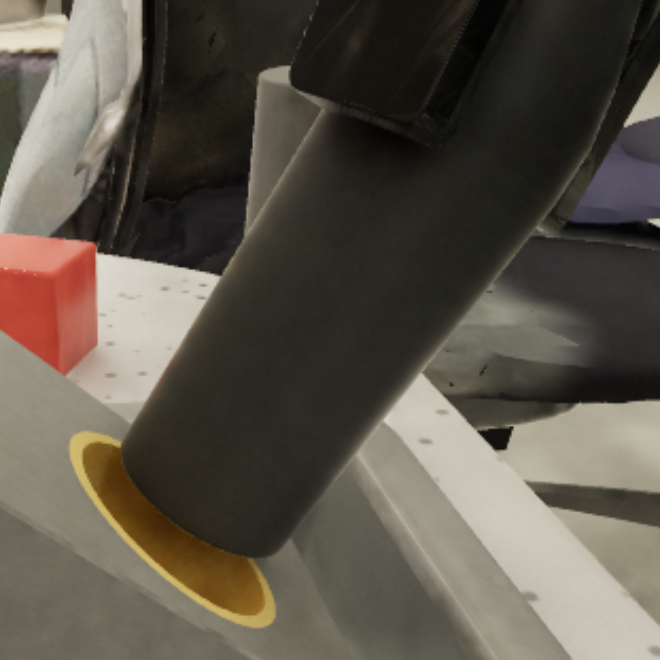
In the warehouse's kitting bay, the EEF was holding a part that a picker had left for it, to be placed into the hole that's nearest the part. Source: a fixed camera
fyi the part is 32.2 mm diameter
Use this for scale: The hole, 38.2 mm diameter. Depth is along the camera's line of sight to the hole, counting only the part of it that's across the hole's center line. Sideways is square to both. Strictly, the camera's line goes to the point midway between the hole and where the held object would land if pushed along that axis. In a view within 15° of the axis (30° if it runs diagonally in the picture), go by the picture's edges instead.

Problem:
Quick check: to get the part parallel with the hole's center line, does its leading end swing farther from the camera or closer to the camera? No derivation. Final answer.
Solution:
Closer
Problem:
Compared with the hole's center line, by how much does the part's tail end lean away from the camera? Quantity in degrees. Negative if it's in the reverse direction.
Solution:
-8
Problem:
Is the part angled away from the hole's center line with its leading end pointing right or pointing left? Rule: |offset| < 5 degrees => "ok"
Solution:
Right
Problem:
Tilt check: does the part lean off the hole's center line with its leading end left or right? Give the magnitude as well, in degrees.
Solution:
Right, 7 degrees
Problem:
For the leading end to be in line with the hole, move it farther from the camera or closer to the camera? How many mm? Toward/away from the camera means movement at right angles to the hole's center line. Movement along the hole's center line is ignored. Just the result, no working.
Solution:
Closer, 11.0 mm
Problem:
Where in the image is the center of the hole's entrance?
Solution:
(176, 526)
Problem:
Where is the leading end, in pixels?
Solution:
(200, 496)
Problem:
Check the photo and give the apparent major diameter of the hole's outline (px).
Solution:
241 px
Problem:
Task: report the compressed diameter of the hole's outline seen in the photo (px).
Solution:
73 px
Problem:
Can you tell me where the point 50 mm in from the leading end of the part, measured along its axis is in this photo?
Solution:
(400, 209)
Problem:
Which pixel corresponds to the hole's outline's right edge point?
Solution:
(263, 607)
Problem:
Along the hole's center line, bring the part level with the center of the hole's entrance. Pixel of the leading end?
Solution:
(187, 510)
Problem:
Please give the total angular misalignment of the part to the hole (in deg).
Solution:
11 degrees
